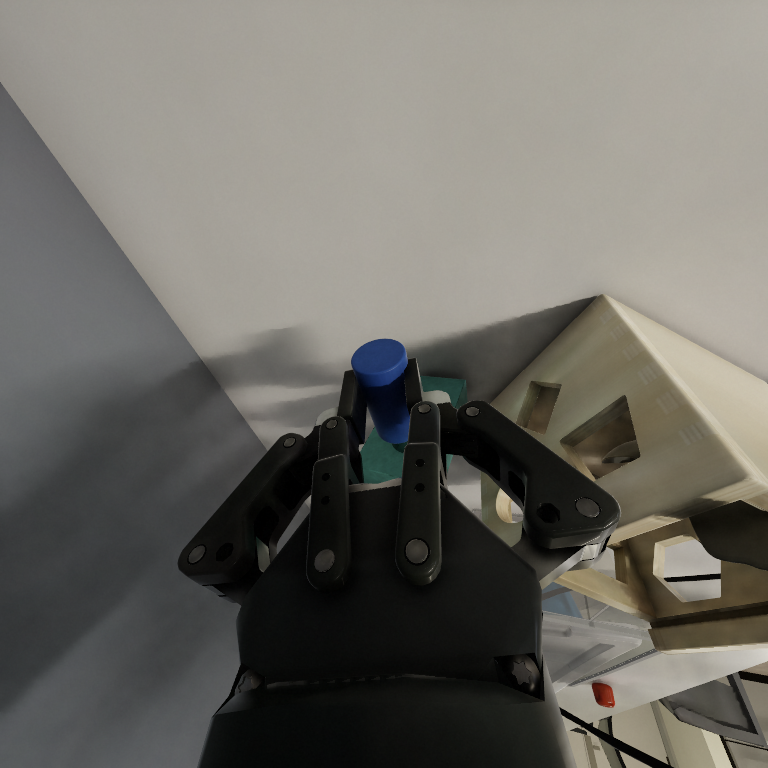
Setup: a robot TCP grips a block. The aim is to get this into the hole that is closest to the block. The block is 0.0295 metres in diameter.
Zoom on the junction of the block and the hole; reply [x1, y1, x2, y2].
[250, 310, 460, 520]
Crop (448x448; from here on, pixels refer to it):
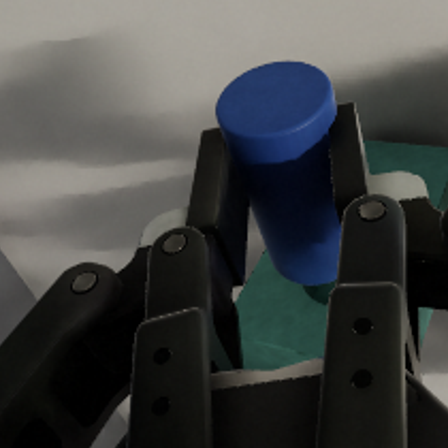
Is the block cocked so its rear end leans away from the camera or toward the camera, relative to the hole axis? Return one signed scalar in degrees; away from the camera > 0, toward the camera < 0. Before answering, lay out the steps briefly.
If it were straight, the block would be seen about 44° from end-on
It's seen about 39° from end-on
Its rear end leans 44 - 39 = 5° toward the camera, so its leading end points away from the camera
So: -5
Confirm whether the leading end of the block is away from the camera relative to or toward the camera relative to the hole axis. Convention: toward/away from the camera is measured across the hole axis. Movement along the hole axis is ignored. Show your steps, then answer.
Leading end at [317, 246], hole at [345, 270]
Gap along the axis ≈ 21.8 mm
Pushed straight in, it lands at [330, 291]
Its miss has a component of 16.4 px toward the camera
Scale that way ≈ 2.32 px/mm
Offset = 16.4 / 2.32 = 7.1 mm
So: Toward
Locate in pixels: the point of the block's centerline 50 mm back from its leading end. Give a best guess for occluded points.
[281, 125]
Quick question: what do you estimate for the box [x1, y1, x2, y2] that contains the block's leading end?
[270, 209, 364, 286]
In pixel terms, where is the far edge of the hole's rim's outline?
[335, 238]
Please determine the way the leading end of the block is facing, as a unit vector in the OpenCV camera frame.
[0.21, 0.71, 0.67]
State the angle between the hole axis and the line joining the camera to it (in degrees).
42°
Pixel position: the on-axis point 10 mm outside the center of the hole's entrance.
[340, 250]
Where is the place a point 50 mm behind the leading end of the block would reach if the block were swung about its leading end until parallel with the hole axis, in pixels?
[278, 116]
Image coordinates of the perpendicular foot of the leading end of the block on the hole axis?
[333, 225]
